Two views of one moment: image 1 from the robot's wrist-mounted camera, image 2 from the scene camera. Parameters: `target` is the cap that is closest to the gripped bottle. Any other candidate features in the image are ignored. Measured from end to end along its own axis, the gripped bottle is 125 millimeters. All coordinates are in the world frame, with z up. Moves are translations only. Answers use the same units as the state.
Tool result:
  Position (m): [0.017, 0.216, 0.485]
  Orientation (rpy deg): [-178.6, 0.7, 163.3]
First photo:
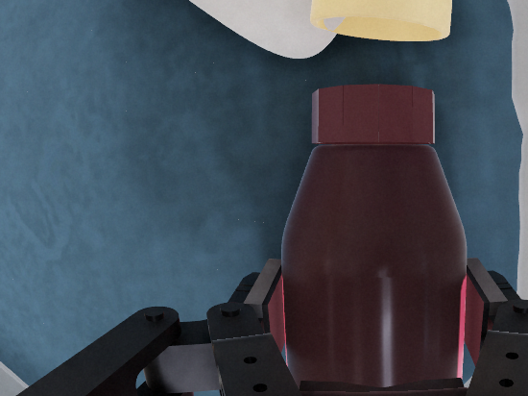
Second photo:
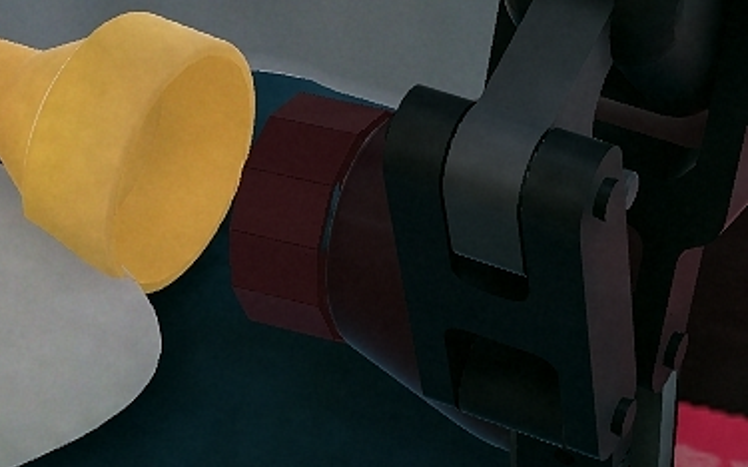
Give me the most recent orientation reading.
[-178.6, 0.7, 163.3]
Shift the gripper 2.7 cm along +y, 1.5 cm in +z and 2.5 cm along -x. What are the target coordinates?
[-0.008, 0.243, 0.500]
